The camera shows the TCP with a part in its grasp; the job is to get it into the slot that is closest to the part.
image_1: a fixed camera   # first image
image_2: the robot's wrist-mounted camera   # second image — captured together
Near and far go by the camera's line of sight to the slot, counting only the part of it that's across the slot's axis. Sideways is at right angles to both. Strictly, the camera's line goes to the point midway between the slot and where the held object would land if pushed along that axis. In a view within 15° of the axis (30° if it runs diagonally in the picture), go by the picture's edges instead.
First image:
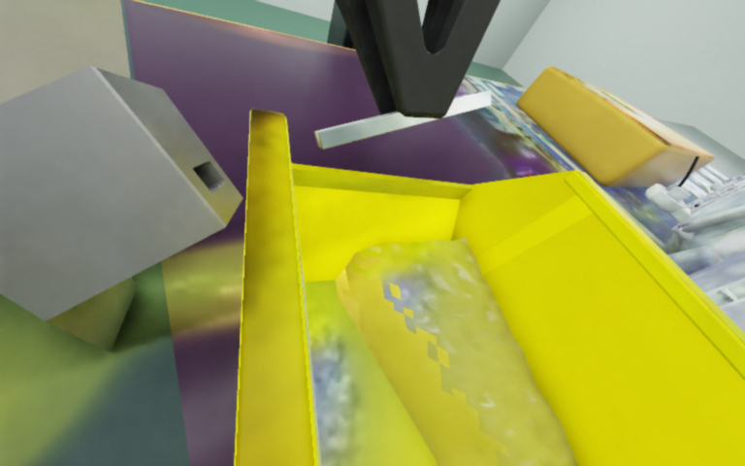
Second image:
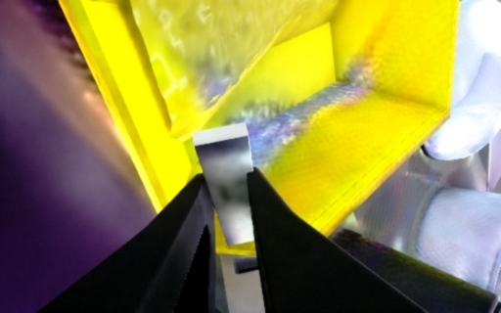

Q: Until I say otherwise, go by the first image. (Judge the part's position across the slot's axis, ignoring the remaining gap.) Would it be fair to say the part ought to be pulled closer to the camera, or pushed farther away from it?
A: pulled
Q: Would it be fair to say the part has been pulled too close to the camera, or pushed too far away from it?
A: pushed
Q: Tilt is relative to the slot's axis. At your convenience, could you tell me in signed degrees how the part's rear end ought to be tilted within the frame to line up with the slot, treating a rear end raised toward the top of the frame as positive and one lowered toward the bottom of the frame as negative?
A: +12°
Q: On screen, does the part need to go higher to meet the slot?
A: Yes
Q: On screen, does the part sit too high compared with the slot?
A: No
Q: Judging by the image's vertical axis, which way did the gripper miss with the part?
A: Down
